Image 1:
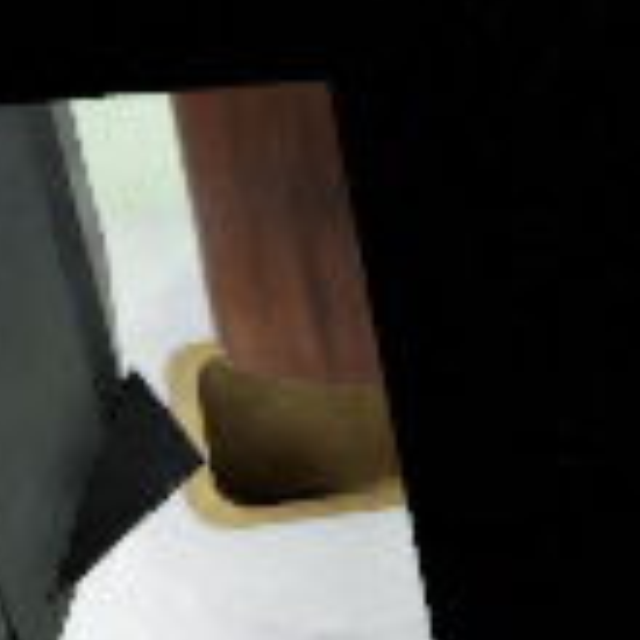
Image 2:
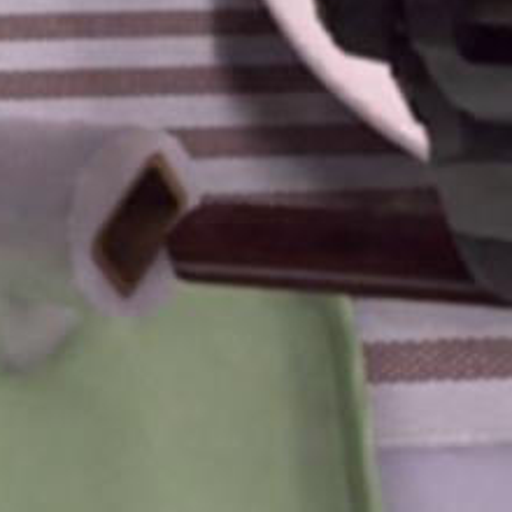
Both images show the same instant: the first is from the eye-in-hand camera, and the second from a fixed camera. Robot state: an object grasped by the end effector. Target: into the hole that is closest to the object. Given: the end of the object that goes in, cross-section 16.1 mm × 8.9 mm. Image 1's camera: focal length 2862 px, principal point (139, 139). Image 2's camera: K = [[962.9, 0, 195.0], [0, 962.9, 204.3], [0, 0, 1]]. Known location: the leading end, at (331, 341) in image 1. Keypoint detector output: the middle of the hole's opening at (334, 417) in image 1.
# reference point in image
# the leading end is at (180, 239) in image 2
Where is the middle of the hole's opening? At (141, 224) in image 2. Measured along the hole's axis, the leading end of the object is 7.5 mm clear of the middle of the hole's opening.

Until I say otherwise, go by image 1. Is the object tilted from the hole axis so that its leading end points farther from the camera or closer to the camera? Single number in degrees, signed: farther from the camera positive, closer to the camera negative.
1
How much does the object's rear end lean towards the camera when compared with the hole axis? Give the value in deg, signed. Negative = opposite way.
1
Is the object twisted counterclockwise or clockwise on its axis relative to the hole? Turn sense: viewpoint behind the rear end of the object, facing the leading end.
Clockwise
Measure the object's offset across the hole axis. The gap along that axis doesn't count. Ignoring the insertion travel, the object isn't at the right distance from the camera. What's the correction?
Bring it closer to the camera.
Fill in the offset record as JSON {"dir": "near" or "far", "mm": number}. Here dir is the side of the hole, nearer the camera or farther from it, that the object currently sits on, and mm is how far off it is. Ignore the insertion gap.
{"dir": "far", "mm": 2.8}
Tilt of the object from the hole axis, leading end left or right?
Right
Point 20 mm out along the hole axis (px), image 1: (345, 298)
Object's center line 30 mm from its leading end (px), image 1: (300, 141)
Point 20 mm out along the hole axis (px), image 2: (231, 240)
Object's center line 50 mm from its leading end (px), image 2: (458, 262)
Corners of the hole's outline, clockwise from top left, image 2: (153, 158), (182, 205), (129, 289), (96, 244)
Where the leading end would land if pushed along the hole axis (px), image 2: (148, 234)
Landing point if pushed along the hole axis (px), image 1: (327, 384)
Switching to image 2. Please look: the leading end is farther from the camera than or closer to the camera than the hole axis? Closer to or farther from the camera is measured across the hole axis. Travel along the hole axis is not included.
Farther
